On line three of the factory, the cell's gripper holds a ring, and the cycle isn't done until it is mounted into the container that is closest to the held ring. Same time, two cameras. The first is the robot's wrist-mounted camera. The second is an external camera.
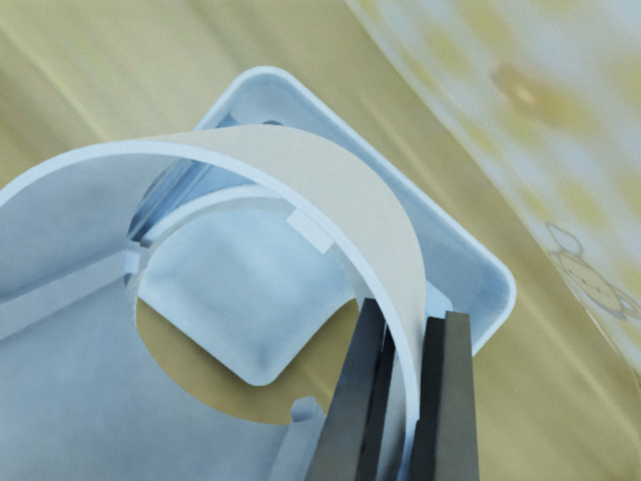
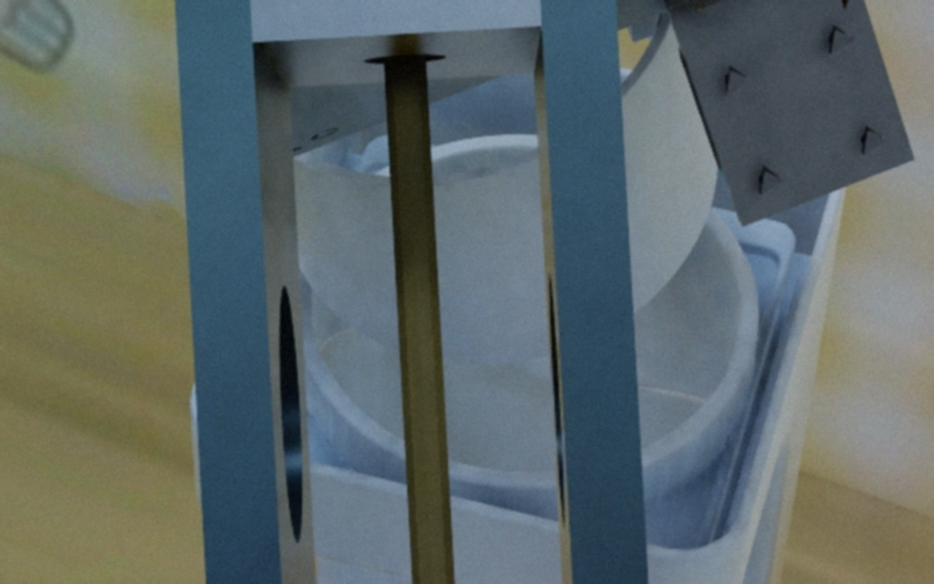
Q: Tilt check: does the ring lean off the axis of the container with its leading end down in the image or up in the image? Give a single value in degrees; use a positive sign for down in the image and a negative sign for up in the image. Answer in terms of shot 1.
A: -6

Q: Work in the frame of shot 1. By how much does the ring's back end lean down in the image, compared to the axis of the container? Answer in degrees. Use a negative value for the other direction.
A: 6

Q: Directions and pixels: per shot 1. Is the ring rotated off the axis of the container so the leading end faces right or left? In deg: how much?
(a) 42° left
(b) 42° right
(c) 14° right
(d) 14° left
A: c

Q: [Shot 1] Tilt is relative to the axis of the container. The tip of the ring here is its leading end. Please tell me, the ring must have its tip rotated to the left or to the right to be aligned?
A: To the left.

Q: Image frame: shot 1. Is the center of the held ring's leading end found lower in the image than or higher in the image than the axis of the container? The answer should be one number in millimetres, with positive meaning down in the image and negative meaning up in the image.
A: -14.5

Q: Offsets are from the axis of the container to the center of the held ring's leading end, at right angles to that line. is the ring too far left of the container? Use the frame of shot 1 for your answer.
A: yes

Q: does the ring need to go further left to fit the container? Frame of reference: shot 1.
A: no

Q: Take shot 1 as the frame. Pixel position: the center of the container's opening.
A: (269, 327)

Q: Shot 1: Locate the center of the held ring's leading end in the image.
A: (264, 286)

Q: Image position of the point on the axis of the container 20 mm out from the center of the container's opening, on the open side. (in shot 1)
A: (268, 348)

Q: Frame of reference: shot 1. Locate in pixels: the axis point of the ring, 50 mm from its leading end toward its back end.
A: (188, 368)

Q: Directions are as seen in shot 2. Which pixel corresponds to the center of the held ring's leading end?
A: (497, 170)

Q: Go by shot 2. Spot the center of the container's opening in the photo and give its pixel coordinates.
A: (533, 268)

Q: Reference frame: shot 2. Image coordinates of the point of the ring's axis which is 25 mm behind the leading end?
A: (475, 97)

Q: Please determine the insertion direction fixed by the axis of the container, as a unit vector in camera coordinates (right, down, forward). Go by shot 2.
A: [-0.02, 0.66, 0.75]

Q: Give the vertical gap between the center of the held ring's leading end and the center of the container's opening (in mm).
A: 13.3 mm

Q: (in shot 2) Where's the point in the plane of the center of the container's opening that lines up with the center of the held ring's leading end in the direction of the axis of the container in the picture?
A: (495, 218)

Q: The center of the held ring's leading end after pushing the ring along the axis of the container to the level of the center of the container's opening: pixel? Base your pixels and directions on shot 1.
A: (265, 277)

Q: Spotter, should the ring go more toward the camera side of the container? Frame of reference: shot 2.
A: Yes

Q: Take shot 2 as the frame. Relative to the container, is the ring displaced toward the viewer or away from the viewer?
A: Away from the viewer
